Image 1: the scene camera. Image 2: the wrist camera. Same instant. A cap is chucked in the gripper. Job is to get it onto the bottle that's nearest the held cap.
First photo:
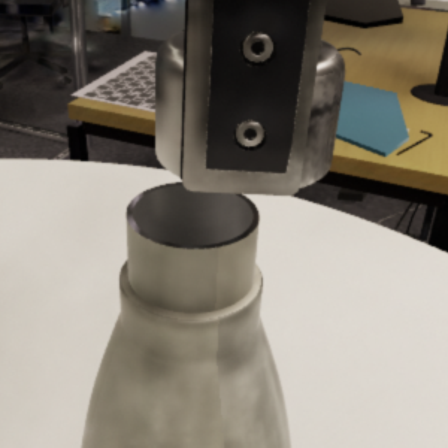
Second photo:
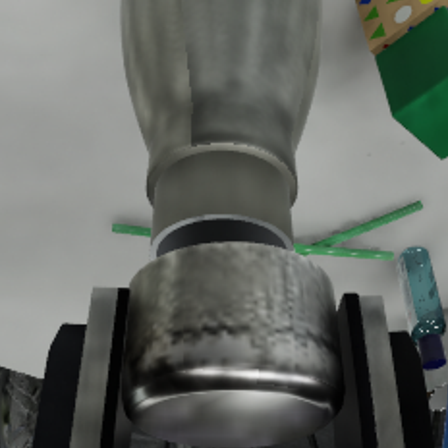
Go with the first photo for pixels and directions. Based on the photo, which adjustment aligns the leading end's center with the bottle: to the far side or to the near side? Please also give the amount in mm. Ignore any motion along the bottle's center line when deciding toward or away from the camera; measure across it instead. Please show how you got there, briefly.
The first photo: leading end at (242, 157), bottle at (192, 211)
The second photo: leading end at (230, 294), bottle at (222, 258)
Let g be the gap along the axis, d the offset away from the first photo's camera, and s the offset to the right in the first photo
s ≈ 10.9 mm
In the first photo it looks 12.5 mm out along the axis: 0.86 g + 0.5 d - 0.02 s = 12.5
In the second photo it looks 1.6 mm across the axis (right is positive): -1.0 d + 0.03 s = 1.6
Solving: g = 15.5 mm, d = -1.3 mm
Answer: far side, 1.3 mm
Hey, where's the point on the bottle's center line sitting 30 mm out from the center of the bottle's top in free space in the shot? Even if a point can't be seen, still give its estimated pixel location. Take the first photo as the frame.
(196, 92)
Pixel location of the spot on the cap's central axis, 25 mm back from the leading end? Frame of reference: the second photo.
(231, 416)
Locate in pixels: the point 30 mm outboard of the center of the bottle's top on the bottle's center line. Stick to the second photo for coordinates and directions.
(222, 384)
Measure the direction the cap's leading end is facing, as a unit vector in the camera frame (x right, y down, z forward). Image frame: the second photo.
[0.00, -0.68, 0.73]
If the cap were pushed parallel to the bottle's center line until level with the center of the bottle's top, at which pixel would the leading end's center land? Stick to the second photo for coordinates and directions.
(229, 229)
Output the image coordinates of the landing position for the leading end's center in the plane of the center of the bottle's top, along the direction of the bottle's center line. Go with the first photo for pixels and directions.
(238, 216)
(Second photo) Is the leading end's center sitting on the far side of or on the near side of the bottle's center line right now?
near side
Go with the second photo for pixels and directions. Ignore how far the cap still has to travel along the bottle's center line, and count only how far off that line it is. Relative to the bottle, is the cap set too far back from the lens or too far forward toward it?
Too far forward toward the lens, 10.8 mm.
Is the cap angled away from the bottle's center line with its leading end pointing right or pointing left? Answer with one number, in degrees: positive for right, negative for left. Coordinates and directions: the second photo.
0
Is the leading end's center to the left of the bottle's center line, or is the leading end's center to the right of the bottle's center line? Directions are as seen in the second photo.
right
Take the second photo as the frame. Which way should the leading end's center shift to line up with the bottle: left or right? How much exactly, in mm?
left, 1.7 mm
